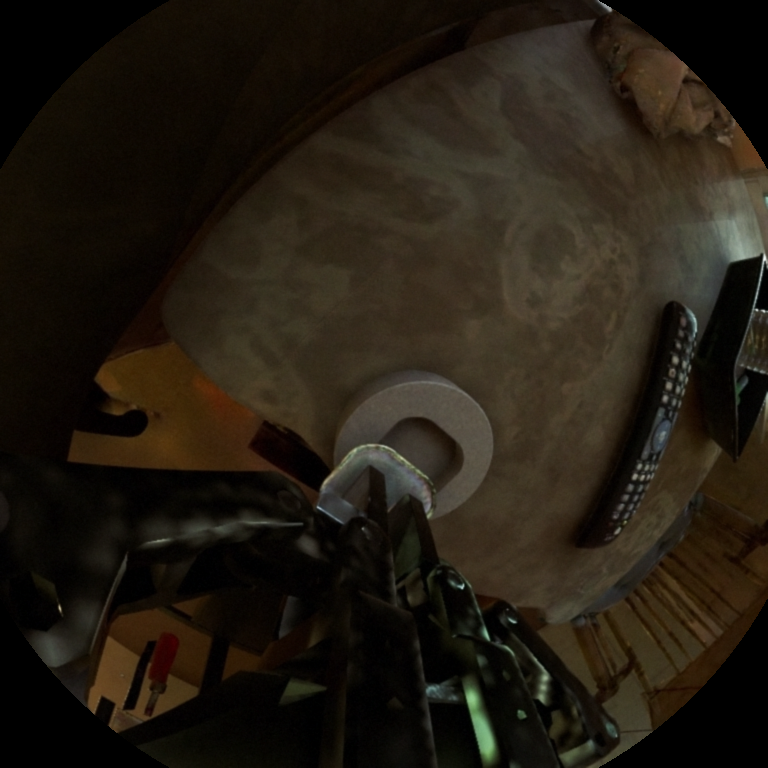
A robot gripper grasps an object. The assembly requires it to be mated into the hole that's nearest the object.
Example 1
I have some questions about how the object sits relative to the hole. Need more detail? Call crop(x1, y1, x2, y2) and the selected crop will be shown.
crop(200, 330, 480, 610)
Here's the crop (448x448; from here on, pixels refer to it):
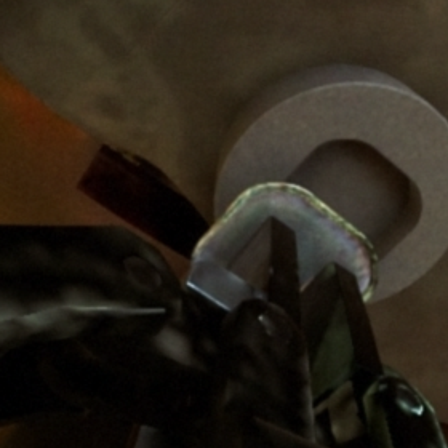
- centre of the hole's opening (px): [348, 211]
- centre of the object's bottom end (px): [285, 269]
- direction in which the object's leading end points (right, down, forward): [-0.12, -0.03, 0.99]
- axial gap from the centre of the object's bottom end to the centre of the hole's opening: 28.5 mm
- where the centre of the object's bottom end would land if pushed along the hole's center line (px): [276, 210]

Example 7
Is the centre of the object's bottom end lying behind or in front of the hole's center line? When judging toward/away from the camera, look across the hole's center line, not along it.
in front

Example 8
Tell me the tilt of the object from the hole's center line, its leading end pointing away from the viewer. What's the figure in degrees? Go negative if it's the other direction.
+12.4

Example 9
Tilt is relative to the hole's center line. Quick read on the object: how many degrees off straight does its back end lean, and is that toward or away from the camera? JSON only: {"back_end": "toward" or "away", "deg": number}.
{"back_end": "toward", "deg": 12.4}

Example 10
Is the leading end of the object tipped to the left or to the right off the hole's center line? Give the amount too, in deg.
left, 4.4°

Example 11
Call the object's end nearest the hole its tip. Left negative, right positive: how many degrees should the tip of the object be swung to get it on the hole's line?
4.4°
